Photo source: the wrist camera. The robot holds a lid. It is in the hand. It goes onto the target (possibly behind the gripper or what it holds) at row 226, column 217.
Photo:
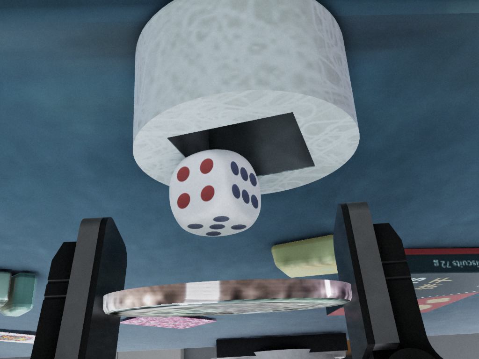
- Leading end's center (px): (228,293)
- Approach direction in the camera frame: [-0.06, -0.91, 0.41]
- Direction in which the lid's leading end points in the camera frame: [-0.05, -0.96, 0.29]
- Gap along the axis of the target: 15.0 mm
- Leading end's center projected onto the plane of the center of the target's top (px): (225,235)

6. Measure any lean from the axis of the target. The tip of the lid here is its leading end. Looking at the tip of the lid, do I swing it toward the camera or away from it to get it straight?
Away

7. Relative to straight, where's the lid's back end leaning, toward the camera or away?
It's leaning away from the camera.

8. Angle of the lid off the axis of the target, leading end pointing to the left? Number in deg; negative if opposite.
0

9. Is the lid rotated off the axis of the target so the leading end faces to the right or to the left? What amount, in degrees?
0°

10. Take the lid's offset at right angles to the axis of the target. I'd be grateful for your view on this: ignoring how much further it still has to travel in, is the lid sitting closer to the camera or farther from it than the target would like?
farther
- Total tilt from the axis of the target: 8°
